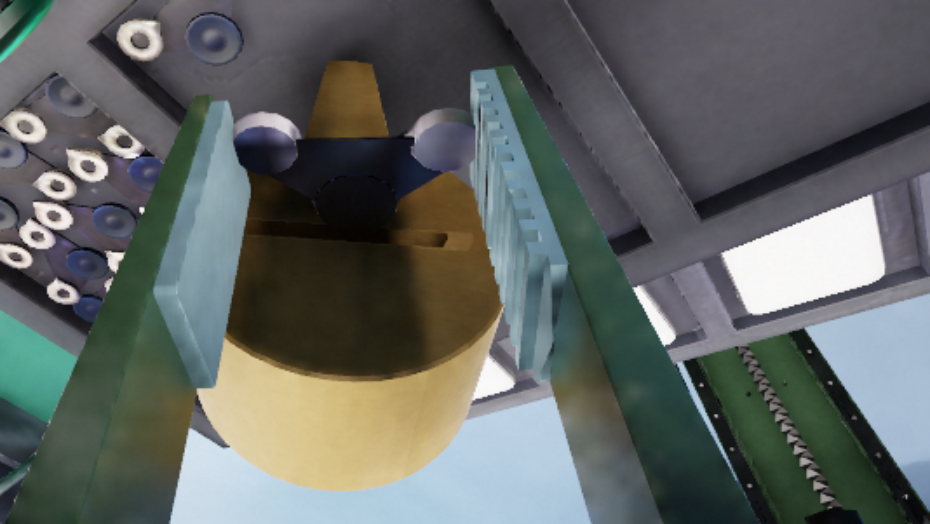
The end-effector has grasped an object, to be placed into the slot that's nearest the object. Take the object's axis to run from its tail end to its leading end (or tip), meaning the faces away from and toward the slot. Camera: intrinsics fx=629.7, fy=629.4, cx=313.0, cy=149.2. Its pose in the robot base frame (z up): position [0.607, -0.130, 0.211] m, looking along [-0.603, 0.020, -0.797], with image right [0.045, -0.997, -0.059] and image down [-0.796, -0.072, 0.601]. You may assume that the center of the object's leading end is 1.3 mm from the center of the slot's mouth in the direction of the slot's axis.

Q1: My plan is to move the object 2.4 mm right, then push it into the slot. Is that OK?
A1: Not yet. That move goes the wrong way. Swing the object's tail end 5° right and 4° to the far side, pivoting on its leading end. Move the object 2.4 mm left. Then push it straight in.
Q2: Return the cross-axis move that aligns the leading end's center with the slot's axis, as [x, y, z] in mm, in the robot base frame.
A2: [0.0, 2.4, 0.1]
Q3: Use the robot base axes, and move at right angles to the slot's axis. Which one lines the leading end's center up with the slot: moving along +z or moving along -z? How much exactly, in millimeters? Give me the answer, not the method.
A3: +z, 0.1 mm
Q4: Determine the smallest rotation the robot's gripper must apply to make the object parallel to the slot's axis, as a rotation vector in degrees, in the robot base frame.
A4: [0, 4, -5]
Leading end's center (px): (356, 229)
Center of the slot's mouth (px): (344, 233)
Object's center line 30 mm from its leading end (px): (355, 118)
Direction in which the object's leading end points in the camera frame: [0.05, 0.75, 0.65]
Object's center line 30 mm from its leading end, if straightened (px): (369, 112)
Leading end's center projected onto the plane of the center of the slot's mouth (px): (356, 233)
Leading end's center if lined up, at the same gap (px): (345, 228)
